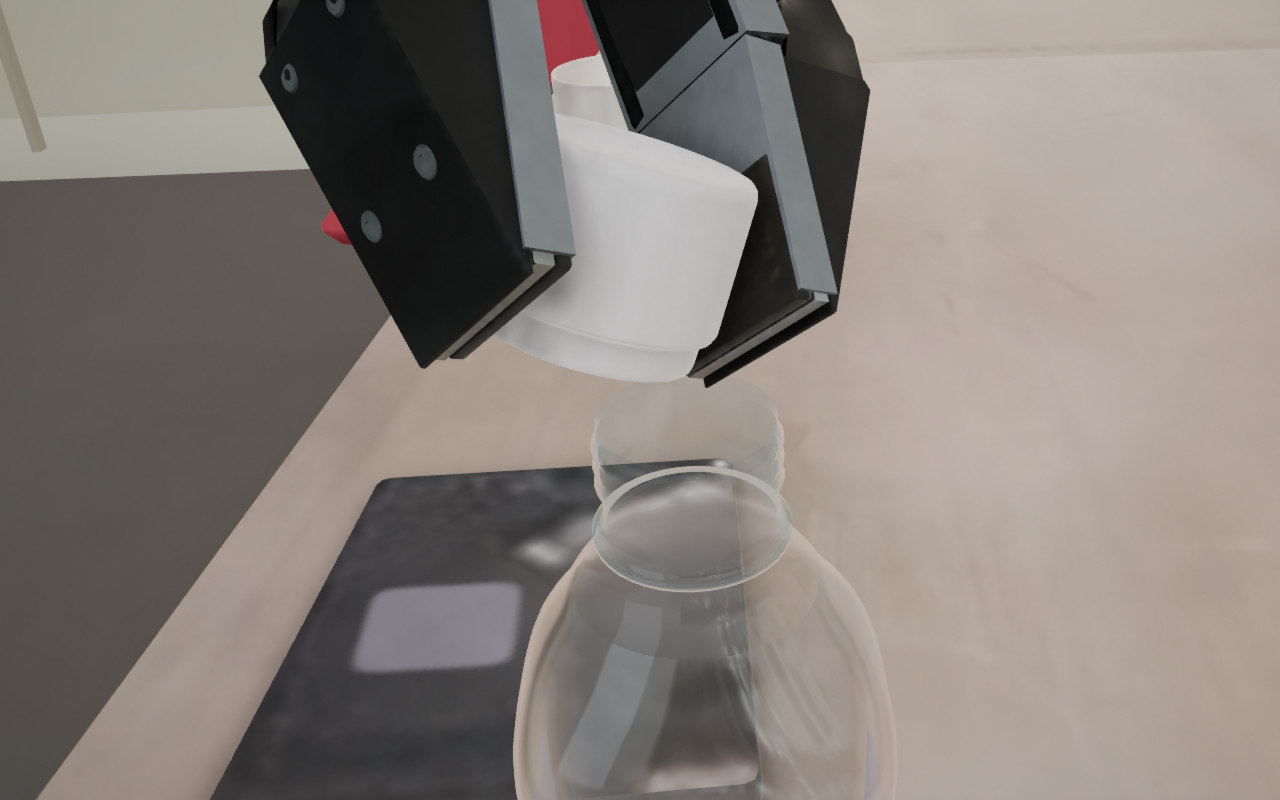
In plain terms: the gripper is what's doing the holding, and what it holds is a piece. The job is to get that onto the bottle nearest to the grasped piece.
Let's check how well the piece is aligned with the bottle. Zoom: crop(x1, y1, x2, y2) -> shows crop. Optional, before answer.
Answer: crop(280, 0, 1030, 750)
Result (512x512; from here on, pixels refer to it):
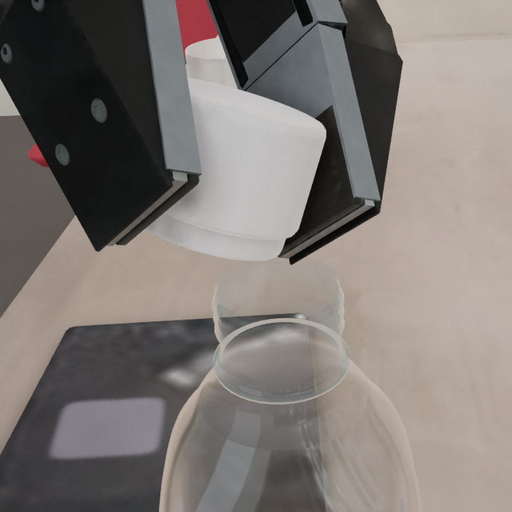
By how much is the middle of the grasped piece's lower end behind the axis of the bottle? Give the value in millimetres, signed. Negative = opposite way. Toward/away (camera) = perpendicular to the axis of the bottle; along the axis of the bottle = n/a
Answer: -5
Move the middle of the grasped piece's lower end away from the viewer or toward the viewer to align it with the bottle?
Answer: Away
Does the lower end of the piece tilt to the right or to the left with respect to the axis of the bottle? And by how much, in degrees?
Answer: Left, 20 degrees
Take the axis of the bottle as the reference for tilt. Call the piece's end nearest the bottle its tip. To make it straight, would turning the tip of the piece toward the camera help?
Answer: No
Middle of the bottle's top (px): x=277, y=293
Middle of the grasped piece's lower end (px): x=206, y=229
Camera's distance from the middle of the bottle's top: 16.1 cm
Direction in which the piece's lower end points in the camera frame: [-0.28, 0.90, 0.32]
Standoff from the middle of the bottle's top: 18 mm
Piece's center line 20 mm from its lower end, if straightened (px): x=195, y=125
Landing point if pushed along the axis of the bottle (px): x=214, y=312
